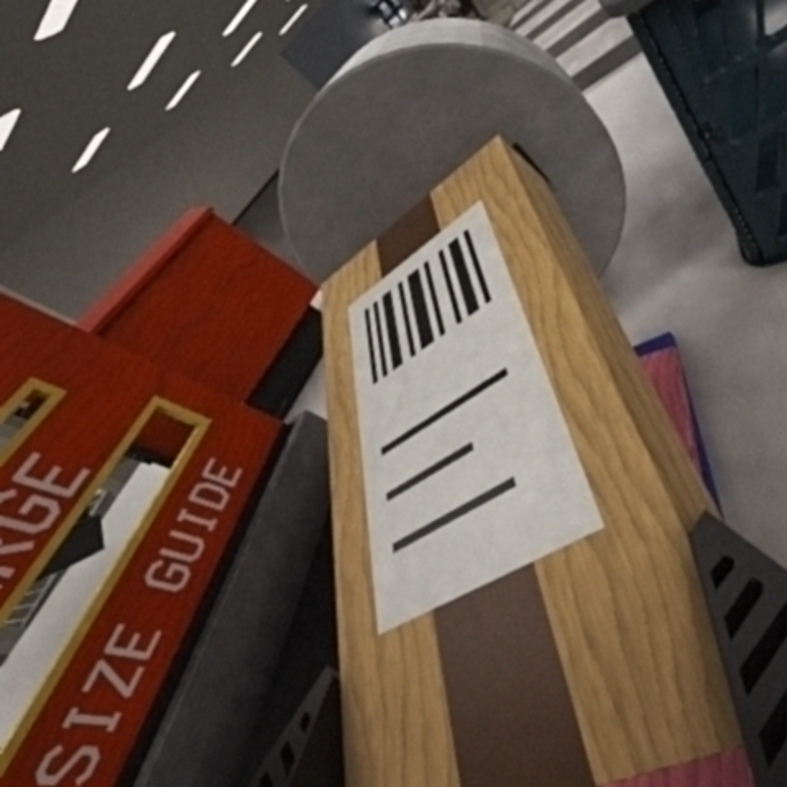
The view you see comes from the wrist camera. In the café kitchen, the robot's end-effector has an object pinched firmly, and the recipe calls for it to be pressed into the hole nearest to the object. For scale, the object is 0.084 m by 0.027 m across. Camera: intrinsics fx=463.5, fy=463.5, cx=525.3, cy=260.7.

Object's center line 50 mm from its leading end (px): [462, 354]
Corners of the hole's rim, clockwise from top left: [368, 261], [516, 141], [557, 190], [414, 296]
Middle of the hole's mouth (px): [460, 226]
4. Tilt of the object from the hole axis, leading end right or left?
Left
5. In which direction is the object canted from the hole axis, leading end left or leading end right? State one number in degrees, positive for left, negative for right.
14
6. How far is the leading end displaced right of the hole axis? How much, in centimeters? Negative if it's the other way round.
-1.12
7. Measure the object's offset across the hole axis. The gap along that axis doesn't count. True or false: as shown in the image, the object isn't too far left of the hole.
False
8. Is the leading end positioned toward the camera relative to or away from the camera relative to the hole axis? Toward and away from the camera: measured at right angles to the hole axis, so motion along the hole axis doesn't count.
Toward
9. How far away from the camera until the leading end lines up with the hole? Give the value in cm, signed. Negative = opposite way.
1.61
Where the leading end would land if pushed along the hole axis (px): [435, 190]
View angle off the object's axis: 46°
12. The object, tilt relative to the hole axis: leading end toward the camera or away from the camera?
Toward
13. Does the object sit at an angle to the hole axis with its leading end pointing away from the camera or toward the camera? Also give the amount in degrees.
Toward, 13°
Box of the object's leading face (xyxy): [320, 133, 544, 308]
